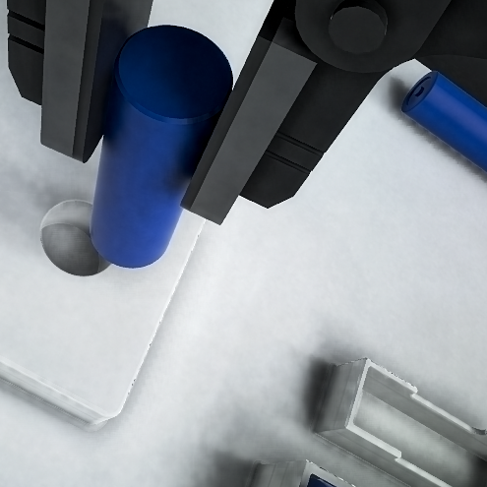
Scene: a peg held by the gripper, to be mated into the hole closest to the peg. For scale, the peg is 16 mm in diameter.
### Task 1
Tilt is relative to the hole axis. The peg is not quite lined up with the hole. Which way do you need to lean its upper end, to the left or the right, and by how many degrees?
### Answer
To the right, 13°
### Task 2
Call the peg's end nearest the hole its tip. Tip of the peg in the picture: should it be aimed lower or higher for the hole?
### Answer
higher
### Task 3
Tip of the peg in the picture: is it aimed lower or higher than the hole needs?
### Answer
lower
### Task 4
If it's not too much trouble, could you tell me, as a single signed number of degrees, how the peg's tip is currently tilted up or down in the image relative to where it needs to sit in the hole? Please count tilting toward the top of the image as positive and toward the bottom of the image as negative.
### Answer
-4°
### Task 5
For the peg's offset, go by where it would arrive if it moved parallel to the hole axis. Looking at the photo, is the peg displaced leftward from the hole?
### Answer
No
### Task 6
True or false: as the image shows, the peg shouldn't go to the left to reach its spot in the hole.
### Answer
False
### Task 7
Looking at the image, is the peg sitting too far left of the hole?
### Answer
No
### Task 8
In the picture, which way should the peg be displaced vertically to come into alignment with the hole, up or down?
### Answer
Up
